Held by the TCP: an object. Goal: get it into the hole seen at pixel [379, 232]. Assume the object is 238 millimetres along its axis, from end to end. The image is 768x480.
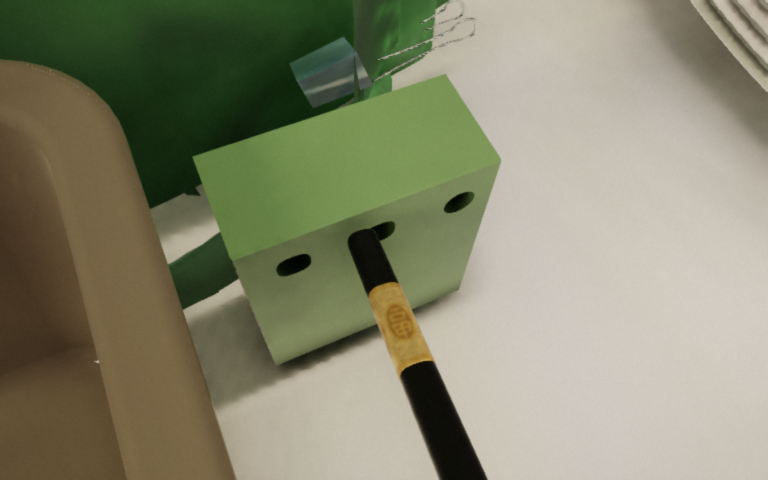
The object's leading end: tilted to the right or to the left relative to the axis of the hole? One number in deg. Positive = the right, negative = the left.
2

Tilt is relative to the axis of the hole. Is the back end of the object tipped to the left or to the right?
left
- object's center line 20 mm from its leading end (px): [389, 304]
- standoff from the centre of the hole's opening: 4.1 mm
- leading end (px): [361, 238]
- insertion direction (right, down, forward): [-0.41, -0.81, 0.42]

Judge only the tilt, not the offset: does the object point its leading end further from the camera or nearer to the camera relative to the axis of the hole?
further

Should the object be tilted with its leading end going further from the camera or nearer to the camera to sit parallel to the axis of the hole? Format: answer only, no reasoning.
nearer

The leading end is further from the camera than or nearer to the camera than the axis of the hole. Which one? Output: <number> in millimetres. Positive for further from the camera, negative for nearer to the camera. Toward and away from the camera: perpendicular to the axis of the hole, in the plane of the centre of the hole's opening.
-9.8

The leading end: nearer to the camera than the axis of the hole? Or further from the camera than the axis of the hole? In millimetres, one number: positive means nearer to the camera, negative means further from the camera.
9.8
